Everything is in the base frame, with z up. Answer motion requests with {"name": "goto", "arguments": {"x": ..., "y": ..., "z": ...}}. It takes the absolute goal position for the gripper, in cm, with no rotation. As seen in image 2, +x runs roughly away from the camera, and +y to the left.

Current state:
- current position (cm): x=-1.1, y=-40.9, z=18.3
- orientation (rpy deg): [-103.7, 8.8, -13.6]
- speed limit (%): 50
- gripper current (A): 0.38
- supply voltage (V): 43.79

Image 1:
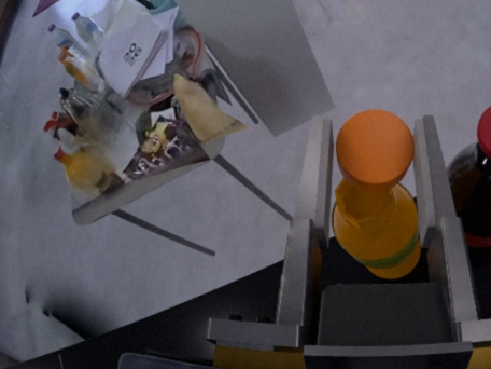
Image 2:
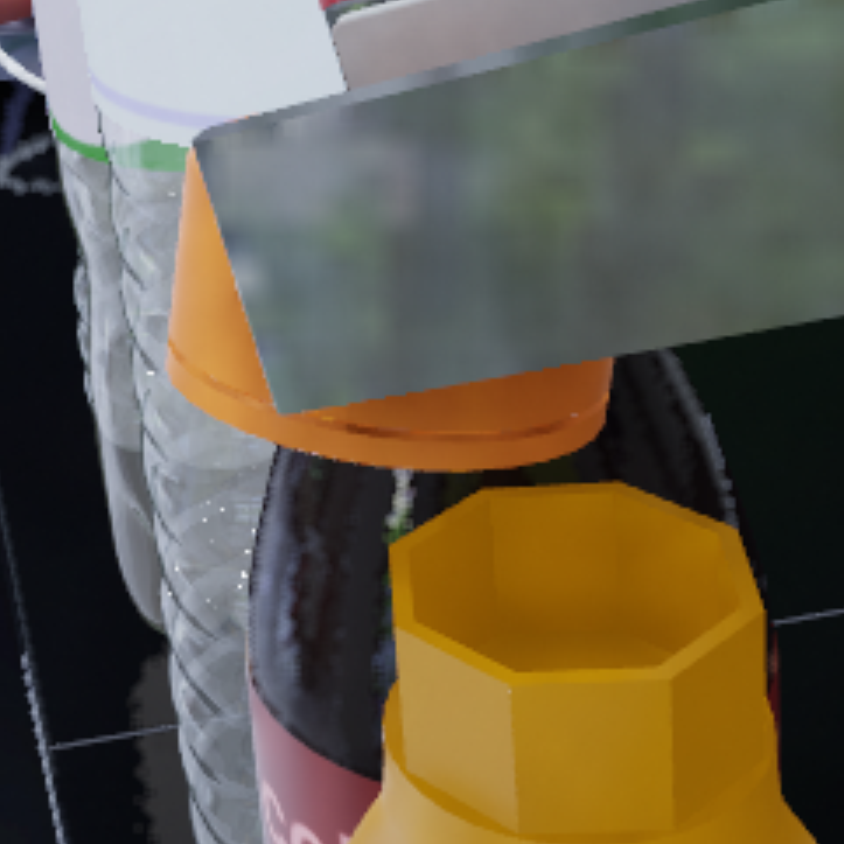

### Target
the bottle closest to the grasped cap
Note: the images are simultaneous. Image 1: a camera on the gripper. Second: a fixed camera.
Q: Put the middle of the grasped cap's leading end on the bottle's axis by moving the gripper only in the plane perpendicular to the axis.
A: {"name": "goto", "arguments": {"x": -2.1, "y": -42.1, "z": 18.3}}
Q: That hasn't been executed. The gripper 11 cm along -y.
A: {"name": "goto", "arguments": {"x": -1.1, "y": -51.9, "z": 18.3}}
